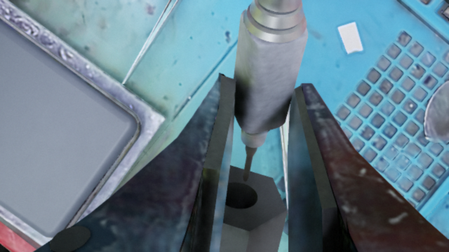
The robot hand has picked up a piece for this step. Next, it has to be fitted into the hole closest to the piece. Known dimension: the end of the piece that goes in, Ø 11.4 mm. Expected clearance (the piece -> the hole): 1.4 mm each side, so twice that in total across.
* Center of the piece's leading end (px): (245, 180)
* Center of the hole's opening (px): (237, 195)
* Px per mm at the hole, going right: 2.8
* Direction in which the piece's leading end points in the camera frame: [-0.06, 0.60, 0.80]
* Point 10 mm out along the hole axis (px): (241, 172)

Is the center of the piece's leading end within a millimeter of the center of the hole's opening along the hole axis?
No
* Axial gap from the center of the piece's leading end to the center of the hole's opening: 7.2 mm
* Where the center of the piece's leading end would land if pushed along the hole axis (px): (242, 196)

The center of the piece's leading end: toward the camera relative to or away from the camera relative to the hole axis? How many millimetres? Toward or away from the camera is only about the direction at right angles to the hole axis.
Toward, 0.5 mm

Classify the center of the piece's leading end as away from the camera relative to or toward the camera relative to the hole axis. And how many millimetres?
Toward, 0.5 mm

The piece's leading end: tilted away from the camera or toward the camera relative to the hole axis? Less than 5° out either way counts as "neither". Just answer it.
Away

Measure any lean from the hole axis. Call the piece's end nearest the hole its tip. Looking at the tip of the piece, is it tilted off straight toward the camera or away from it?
Away
